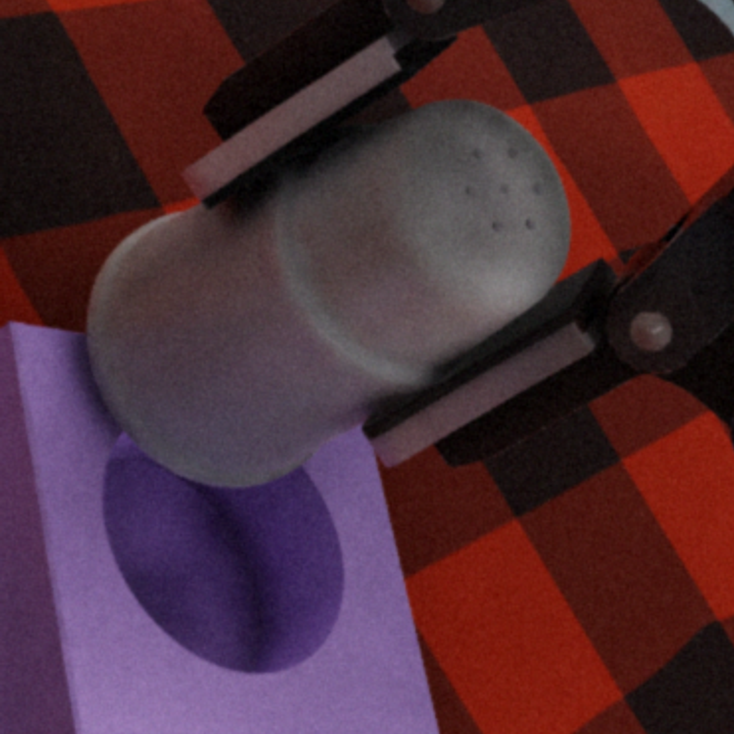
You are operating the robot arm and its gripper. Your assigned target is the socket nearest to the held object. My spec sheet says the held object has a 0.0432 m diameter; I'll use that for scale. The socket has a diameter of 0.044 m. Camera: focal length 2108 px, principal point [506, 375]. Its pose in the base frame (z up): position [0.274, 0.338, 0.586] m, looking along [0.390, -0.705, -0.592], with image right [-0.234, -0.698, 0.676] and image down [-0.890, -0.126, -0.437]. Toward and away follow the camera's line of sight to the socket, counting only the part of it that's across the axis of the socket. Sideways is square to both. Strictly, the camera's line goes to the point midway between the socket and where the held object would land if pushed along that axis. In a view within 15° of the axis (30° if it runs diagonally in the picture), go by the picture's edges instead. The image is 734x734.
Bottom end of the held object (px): [214, 351]
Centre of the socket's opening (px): [228, 534]
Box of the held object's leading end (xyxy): [84, 217, 333, 489]
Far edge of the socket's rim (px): [308, 473]
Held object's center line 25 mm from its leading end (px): [302, 302]
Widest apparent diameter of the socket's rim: 294 px
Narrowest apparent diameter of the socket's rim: 211 px
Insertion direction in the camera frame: [-0.68, 0.44, 0.59]
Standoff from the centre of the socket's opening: 6.2 mm
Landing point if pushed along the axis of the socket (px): [189, 369]

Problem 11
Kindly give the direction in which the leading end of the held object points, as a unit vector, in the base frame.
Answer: [0.19, -0.14, -0.97]

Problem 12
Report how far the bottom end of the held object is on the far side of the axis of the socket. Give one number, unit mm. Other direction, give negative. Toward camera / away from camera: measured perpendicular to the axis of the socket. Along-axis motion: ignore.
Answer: 13.9

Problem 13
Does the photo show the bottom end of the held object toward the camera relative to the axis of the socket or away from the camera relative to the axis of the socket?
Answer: Away

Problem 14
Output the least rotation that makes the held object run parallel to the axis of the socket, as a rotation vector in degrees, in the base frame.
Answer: [8, 11, 0]

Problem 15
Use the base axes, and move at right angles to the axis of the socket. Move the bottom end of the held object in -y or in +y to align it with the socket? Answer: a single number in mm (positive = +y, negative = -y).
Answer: -1.1

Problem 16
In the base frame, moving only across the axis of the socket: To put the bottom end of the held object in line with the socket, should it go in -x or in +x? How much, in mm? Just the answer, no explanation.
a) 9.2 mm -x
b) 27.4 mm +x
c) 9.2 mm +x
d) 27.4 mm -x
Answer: d

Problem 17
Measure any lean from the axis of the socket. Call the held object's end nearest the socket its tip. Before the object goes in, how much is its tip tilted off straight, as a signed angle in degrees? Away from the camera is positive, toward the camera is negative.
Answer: +13°

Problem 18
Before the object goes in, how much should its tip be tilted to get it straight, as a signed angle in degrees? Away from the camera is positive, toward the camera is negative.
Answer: -13°

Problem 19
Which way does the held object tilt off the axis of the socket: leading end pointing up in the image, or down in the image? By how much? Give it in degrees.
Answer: 5 degrees up

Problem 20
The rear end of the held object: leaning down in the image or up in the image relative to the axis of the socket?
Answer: Down
